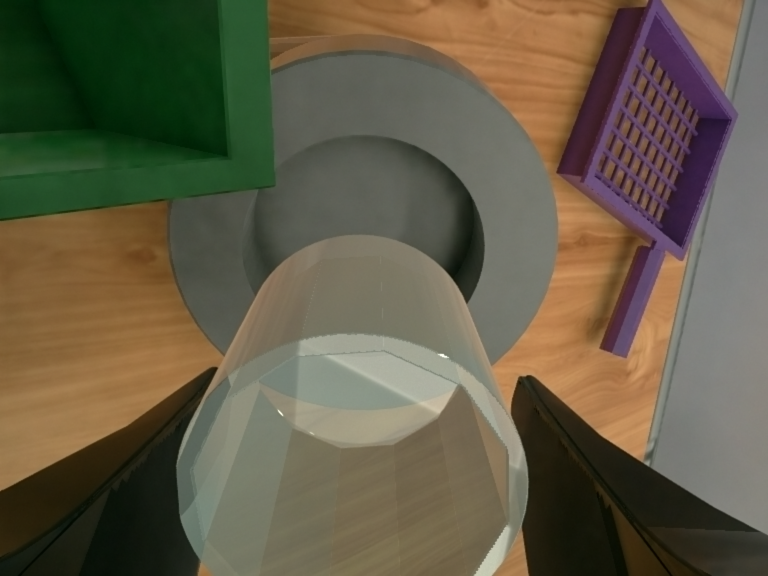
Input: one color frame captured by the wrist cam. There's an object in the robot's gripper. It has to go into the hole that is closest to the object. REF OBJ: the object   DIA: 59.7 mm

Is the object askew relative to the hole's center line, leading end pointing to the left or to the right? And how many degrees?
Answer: Right, 0.4°
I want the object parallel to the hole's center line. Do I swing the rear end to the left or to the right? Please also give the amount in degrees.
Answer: Right, 0.4°
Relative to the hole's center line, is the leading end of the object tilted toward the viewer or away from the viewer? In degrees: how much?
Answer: Away, 9.2°
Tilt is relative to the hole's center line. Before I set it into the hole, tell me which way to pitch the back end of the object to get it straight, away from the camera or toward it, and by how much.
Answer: Away from the camera by 9.2°
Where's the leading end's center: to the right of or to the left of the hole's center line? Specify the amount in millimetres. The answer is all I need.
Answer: 0 mm
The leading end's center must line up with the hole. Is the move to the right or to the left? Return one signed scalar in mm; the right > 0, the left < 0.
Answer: 0
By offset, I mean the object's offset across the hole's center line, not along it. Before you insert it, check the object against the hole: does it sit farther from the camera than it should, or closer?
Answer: Farther
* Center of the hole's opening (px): [363, 255]
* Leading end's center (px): [360, 344]
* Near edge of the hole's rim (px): [367, 134]
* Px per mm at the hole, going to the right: 3.8
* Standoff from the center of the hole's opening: 11 mm
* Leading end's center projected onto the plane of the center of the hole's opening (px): [360, 322]
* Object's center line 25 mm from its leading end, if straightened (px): [358, 402]
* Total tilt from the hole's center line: 9.3°
